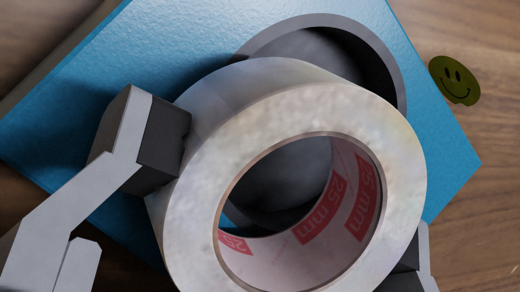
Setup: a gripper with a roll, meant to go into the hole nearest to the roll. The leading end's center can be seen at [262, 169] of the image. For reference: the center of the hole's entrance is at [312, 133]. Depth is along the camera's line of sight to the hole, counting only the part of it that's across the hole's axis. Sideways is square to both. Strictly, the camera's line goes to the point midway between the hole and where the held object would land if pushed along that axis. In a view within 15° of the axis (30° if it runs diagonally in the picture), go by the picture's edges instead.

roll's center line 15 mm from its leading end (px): [283, 193]
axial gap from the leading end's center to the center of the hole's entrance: 11 mm
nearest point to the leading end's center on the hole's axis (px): [332, 143]
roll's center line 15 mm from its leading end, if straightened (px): [288, 188]
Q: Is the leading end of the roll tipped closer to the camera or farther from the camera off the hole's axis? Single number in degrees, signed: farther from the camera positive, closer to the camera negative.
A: +2.4
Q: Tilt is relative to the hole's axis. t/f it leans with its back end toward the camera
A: true
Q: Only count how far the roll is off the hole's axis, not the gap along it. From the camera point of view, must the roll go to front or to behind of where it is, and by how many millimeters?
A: To behind, 16 mm
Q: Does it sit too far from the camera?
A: No.
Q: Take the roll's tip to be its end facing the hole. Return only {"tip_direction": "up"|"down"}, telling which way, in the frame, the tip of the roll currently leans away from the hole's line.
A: {"tip_direction": "up"}
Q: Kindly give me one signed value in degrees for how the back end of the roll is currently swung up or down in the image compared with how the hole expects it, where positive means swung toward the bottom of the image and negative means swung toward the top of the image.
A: +6.7°
